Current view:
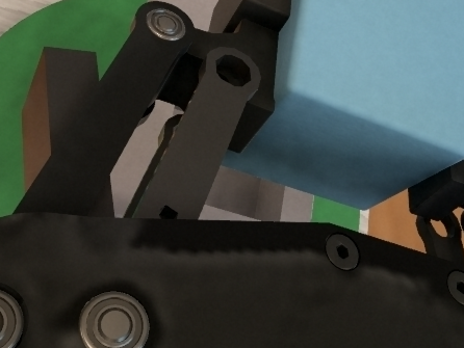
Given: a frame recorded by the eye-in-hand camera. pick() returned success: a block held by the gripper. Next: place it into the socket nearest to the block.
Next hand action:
Move the block 2.3 mm right and 10.8 mm up in the image. Then slide it straight in.
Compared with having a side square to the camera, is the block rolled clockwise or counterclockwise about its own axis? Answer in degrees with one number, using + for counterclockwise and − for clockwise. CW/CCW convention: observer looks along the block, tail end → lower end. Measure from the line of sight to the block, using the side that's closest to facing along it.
35
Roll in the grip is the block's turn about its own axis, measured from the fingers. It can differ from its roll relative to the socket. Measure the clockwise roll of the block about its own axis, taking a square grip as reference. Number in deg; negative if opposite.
-1
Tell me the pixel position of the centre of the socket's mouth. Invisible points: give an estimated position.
x=230, y=148
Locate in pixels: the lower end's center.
x=301, y=114
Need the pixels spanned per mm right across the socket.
4.0
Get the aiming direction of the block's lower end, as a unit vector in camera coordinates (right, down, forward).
[-0.46, 0.40, 0.79]
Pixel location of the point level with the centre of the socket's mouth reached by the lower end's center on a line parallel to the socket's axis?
x=218, y=189
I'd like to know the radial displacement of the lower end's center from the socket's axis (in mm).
11.1
